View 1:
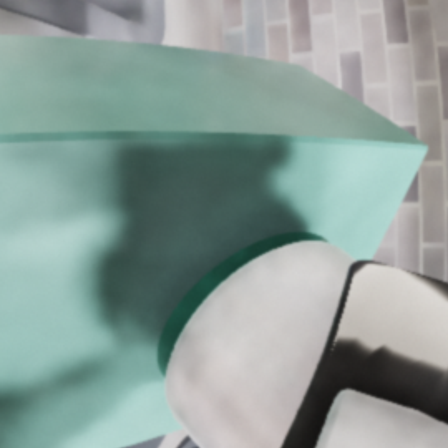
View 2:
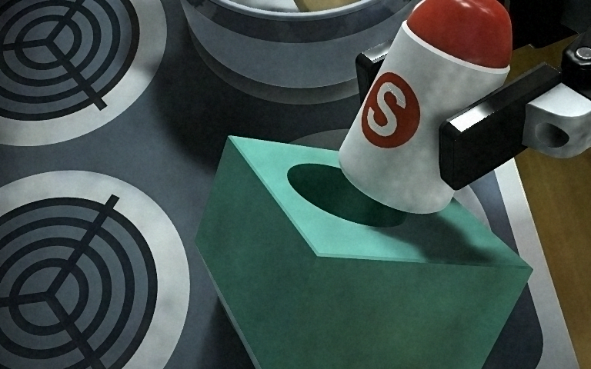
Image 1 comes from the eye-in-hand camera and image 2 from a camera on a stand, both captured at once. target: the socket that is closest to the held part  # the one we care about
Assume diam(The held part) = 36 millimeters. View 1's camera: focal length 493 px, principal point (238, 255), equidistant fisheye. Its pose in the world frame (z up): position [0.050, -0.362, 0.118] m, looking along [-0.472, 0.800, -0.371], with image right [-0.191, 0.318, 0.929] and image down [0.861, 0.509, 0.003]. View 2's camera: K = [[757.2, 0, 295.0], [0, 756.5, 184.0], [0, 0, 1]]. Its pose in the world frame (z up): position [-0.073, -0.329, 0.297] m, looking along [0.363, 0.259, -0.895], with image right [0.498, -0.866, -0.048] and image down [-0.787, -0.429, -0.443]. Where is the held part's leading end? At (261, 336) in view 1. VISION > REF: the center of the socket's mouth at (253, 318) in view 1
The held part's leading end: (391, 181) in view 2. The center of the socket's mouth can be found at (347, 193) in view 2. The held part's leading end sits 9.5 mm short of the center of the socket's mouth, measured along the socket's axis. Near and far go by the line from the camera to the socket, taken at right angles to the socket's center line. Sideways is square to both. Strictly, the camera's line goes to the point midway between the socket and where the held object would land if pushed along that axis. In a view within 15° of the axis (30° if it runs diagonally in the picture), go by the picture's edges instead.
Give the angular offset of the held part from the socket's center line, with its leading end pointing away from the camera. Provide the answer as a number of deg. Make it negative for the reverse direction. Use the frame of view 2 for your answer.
6

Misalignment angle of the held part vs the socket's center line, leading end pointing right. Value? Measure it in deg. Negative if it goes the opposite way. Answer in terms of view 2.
-2

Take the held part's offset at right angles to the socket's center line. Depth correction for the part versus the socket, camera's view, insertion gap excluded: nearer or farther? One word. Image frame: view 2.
farther

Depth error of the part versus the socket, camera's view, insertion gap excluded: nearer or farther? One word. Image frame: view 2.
nearer

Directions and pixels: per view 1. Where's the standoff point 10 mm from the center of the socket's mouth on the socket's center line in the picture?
(285, 357)

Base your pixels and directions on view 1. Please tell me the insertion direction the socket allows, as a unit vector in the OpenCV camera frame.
[-0.52, -0.61, 0.60]

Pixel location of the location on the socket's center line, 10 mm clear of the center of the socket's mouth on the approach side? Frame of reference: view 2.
(358, 164)

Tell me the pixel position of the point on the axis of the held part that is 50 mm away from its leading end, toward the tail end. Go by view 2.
(464, 28)

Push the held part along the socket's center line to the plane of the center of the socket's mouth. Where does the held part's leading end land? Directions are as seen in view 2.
(380, 208)

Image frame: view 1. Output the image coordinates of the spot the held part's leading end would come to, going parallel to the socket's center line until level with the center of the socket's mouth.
(229, 295)

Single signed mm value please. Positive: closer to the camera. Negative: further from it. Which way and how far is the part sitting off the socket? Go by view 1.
11.0

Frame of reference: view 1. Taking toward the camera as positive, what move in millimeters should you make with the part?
-11.0 mm
